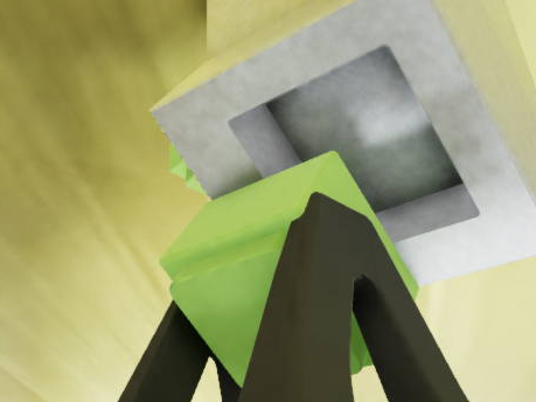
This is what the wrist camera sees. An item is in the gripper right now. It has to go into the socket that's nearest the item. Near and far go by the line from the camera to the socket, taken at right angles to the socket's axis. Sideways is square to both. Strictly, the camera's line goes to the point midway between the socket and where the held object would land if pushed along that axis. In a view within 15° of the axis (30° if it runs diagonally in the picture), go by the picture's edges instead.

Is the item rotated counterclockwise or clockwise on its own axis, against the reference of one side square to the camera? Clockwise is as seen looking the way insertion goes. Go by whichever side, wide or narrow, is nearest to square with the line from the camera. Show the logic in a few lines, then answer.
Across its leading end, its midline runs from (265,177) to (350,307)
Square to the camera, that would run from (237,204) to (382,286)
So it's rolled about 34° clockwise
So: Clockwise

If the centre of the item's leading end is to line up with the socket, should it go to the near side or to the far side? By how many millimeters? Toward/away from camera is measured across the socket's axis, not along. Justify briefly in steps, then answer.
Leading end at (309,245), socket at (349,167)
Gap along the axis ≈ 0.8 mm
Pushed straight in, it lands at (310,242)
Its miss has a component of 84.7 px to the far side
Scale that way ≈ 4.33 px/mm
Offset = 84.7 / 4.33 = 19.6 mm
So: Near side, 19.6 mm

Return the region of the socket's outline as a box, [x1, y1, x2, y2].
[225, 42, 481, 265]

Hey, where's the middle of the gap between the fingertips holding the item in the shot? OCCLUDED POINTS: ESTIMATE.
(273,244)

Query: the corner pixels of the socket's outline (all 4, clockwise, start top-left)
(225,121), (386,42), (481,215), (320,265)

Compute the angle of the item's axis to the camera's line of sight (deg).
41 degrees

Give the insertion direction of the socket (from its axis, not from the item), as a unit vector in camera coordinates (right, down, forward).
[0.34, -0.52, 0.78]

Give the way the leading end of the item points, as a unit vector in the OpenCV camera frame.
[0.34, -0.52, 0.78]

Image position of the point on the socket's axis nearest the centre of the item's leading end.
(348,169)
